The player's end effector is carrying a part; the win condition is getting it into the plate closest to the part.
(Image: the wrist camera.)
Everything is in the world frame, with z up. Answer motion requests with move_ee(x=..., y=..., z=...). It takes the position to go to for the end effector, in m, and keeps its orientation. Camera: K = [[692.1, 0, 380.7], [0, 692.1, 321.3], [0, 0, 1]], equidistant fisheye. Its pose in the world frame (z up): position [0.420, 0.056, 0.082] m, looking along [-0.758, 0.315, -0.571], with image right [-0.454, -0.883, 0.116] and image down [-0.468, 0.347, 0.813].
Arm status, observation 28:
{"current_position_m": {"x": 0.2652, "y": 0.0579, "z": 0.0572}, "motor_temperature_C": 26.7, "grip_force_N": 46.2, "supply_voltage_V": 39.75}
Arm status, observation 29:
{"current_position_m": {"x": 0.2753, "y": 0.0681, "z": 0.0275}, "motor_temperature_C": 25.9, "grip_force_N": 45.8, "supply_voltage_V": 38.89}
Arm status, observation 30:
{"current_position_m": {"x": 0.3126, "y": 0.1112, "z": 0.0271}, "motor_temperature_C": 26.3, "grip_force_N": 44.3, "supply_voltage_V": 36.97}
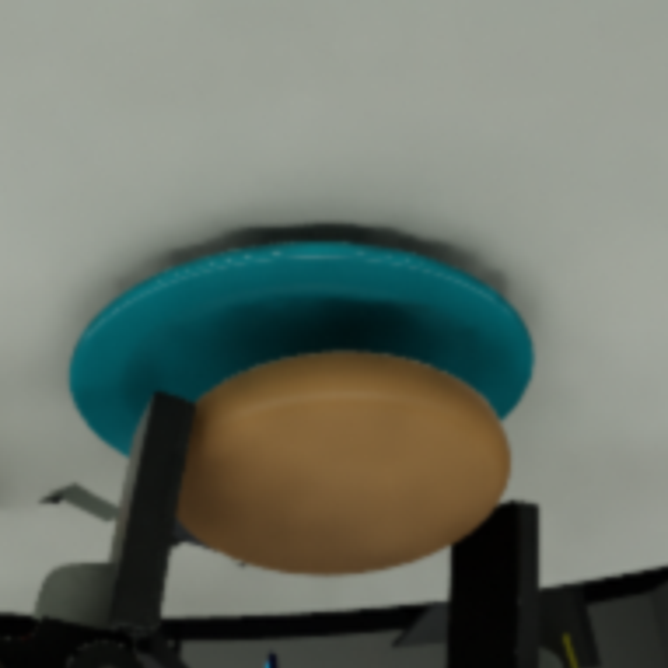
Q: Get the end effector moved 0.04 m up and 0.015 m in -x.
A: move_ee(x=0.2976, y=0.1112, z=0.0671)
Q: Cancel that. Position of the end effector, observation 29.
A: {"x": 0.2753, "y": 0.0681, "z": 0.0275}
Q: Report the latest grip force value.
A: 44.3 N
